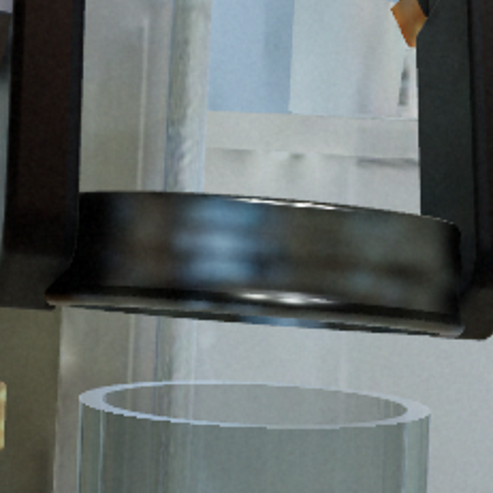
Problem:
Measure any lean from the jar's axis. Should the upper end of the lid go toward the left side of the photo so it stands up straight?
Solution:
Yes
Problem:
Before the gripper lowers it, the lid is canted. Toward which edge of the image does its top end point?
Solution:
Right
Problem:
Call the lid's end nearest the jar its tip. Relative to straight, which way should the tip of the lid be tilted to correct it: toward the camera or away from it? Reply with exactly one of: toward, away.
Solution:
away
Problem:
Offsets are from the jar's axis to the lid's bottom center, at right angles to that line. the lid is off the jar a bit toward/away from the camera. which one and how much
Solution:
toward, 4.0 mm
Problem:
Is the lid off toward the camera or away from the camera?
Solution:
toward the camera
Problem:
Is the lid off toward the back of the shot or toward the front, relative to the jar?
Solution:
Toward the front
